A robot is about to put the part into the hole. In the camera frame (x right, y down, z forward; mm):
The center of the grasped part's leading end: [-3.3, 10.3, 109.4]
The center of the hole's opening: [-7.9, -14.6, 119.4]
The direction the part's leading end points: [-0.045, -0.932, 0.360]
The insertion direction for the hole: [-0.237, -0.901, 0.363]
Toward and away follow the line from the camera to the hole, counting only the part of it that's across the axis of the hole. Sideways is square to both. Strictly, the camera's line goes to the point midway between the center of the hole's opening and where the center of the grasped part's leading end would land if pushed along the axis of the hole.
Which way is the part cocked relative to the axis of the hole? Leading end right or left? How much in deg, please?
11° right

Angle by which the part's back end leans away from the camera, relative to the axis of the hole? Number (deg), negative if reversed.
0

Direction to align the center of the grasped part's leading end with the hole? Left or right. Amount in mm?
1.8 mm right
